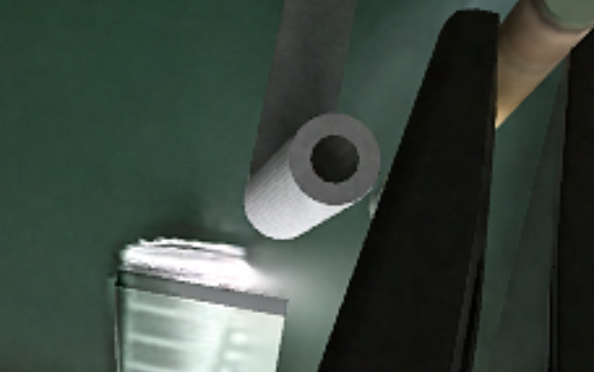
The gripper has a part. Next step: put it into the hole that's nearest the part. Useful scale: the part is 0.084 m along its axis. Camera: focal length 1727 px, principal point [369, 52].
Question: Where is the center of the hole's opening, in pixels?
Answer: [334, 159]
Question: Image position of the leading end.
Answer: [390, 207]
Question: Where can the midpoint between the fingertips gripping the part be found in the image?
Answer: [535, 36]
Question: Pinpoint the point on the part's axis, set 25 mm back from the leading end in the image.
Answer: [426, 164]
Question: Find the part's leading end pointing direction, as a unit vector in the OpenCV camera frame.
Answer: [-0.12, 0.25, 0.96]
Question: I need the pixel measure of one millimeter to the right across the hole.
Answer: 8.6
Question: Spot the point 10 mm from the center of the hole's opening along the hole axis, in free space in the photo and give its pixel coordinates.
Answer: [349, 148]
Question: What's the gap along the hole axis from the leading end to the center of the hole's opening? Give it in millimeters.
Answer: Can't tell exactly when looking along the axis: about 2 to 23 mm. A side view would settle it.
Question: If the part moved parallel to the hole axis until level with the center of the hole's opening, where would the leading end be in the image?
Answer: [370, 217]
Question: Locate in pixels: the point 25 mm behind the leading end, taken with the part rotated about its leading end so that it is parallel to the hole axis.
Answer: [440, 181]
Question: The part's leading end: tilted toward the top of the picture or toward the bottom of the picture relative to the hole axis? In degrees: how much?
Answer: 4 deg down
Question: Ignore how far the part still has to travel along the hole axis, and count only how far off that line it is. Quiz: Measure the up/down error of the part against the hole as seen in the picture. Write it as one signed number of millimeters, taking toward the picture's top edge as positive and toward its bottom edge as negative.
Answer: -7 mm
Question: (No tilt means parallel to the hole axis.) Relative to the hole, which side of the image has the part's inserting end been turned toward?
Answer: Right
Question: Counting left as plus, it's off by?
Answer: -4 mm
